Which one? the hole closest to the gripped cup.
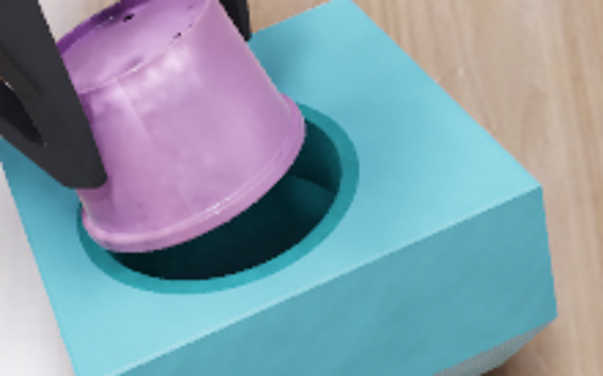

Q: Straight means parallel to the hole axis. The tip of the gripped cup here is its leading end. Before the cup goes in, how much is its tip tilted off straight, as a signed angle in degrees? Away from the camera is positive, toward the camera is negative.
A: -11°
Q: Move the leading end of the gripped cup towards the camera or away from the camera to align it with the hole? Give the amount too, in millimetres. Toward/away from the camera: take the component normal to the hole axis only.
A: 4.9 mm away
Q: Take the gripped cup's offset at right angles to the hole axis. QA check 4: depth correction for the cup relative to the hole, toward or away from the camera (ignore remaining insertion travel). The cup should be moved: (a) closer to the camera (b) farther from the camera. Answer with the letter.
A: b
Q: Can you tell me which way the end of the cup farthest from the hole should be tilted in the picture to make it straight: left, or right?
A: Right
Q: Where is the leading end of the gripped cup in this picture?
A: [194, 172]
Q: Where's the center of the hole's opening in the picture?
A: [215, 186]
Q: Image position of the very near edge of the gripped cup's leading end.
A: [208, 232]
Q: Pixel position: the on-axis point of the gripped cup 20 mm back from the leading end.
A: [157, 107]
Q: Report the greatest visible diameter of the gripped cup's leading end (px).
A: 244
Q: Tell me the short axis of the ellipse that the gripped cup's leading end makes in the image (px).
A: 109
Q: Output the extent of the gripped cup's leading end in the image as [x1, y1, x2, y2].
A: [87, 99, 305, 253]
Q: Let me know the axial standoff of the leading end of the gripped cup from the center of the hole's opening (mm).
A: 10.5
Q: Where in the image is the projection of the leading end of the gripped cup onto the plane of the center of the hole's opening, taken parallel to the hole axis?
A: [204, 203]
